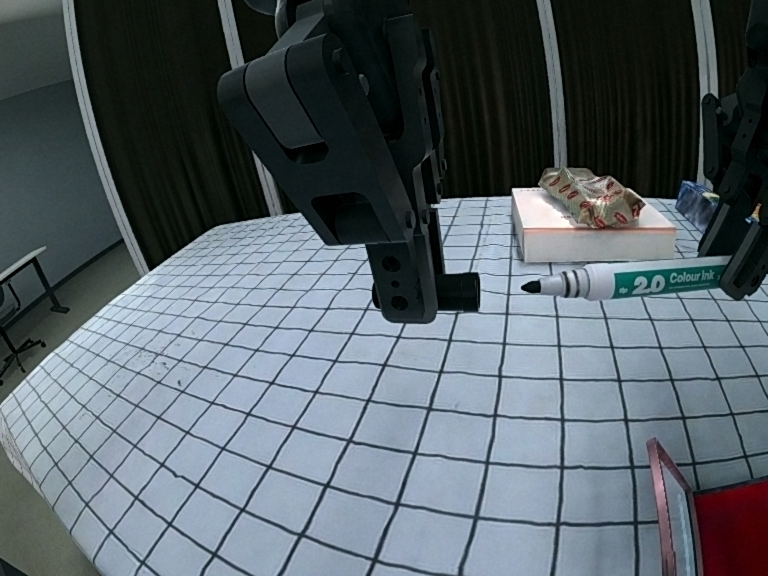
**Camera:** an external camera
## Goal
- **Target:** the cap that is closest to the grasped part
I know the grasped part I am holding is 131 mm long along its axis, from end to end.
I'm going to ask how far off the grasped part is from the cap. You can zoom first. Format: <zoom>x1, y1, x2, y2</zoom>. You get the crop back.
<zoom>440, 200, 600, 360</zoom>
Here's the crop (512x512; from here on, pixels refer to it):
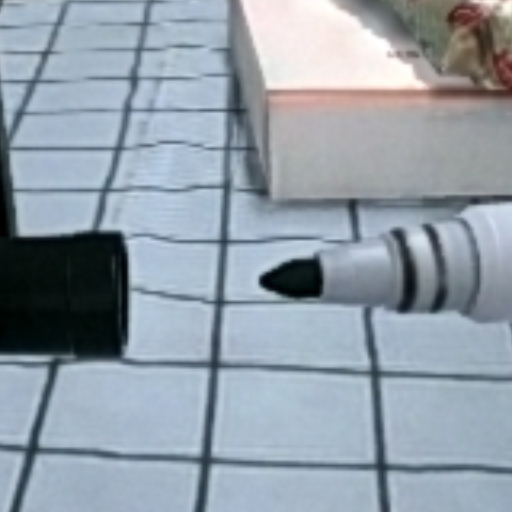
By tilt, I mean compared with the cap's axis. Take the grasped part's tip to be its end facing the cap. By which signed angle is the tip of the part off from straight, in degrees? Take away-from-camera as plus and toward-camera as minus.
-11°
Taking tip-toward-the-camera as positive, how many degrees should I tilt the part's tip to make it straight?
-11 degrees
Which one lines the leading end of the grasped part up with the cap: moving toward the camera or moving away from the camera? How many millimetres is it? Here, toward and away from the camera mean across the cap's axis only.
Hard to tell from this view: somewhere between 25.0 mm toward and 4.0 mm toward. I'd look again from closer, or from another side.
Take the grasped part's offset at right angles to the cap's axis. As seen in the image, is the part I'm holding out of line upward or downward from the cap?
upward
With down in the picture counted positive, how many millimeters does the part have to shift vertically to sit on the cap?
1.5 mm
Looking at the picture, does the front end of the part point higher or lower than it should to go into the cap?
lower
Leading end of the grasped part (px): [259, 281]
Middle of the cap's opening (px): [125, 295]
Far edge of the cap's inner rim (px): [129, 294]
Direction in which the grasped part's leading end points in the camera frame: [-0.98, 0.07, 0.16]
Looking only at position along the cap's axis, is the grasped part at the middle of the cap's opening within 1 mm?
No
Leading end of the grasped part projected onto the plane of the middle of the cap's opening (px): [130, 283]
